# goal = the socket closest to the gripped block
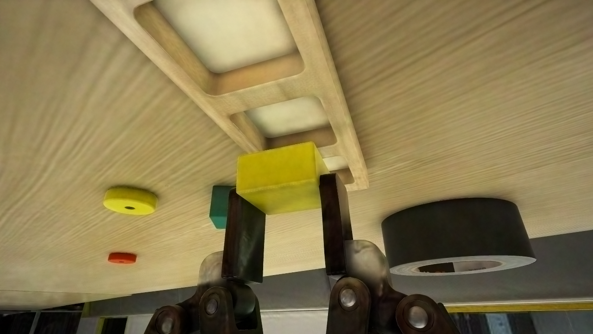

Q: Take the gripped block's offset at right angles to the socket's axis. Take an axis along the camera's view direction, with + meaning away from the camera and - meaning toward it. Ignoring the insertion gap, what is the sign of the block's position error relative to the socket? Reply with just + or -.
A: +
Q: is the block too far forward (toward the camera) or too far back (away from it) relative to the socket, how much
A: too far back, 2 mm
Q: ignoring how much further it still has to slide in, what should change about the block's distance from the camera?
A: make it closer
